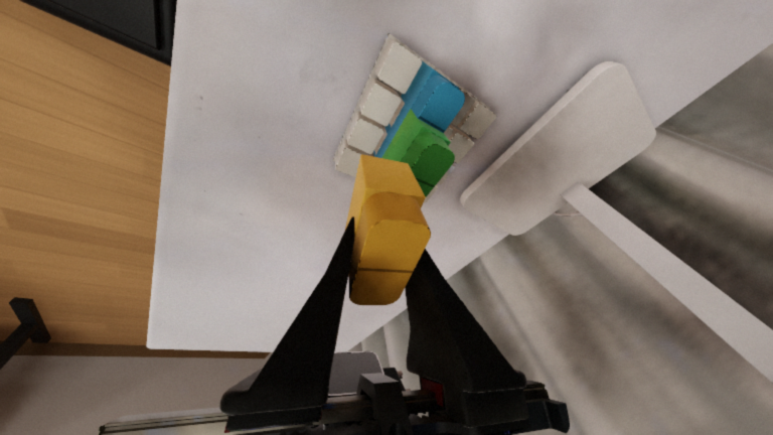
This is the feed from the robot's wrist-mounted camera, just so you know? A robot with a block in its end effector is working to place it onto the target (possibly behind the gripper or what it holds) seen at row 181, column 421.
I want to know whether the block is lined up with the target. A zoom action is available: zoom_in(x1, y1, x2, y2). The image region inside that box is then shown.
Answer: zoom_in(260, 50, 530, 320)
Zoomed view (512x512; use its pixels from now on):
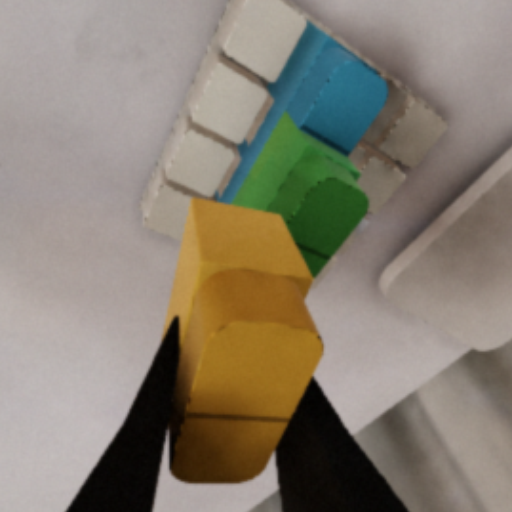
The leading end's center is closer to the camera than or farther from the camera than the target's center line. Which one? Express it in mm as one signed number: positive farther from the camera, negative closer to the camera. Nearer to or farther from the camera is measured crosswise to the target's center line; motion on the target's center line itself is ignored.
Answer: -14.8
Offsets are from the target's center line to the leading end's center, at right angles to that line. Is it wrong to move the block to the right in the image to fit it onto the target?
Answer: No
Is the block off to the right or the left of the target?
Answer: It's off to the left.
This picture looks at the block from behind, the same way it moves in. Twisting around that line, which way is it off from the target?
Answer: Counterclockwise.
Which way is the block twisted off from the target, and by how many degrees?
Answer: Counterclockwise, 14°
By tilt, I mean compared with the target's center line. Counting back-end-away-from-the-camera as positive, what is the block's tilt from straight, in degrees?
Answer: -6 degrees
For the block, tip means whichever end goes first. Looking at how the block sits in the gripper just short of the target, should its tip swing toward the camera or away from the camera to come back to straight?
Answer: Its tip should swing 6° toward the camera.
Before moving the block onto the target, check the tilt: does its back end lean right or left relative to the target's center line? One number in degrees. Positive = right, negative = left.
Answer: 1
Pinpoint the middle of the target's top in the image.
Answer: [305, 248]
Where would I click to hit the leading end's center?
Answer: [215, 287]
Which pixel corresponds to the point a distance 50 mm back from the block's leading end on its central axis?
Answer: [234, 395]
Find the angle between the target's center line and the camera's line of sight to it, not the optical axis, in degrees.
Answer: 39°
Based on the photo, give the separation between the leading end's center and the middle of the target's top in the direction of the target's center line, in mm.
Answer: 22.9 mm
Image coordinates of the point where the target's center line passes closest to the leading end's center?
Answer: [322, 284]
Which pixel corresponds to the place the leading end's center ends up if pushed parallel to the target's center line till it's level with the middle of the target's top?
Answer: [208, 249]
